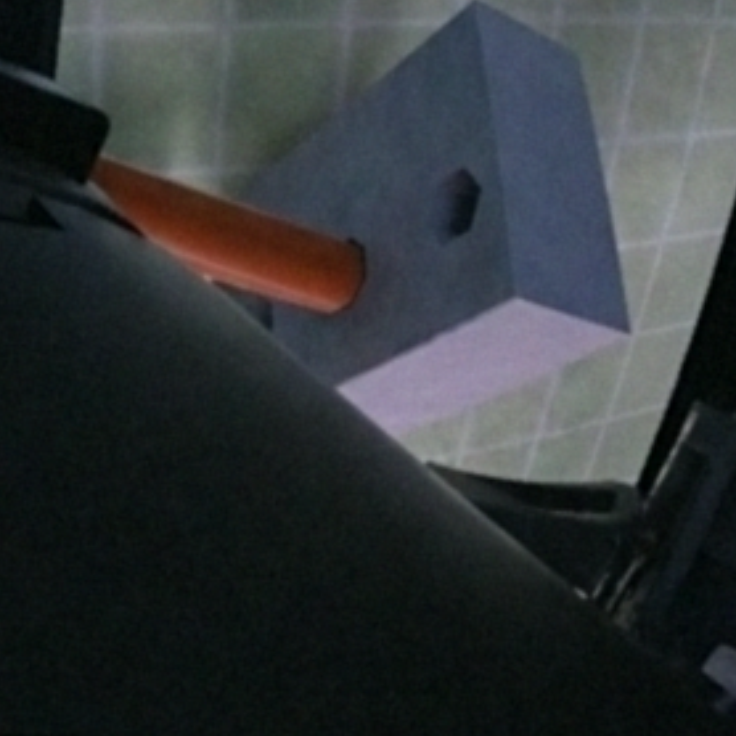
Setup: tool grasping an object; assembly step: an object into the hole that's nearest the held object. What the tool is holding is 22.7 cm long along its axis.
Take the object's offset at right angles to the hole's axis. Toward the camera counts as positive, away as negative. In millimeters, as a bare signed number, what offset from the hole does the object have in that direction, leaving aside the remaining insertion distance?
12.6
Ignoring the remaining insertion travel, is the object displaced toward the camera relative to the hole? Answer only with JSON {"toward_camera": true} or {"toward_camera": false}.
{"toward_camera": true}
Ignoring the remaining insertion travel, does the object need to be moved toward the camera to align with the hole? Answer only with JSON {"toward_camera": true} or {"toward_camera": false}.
{"toward_camera": false}
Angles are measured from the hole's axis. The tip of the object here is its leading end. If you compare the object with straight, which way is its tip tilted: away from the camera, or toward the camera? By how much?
Away from the camera, 9 degrees
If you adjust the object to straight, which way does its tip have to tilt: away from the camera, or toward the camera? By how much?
Toward the camera, 9 degrees
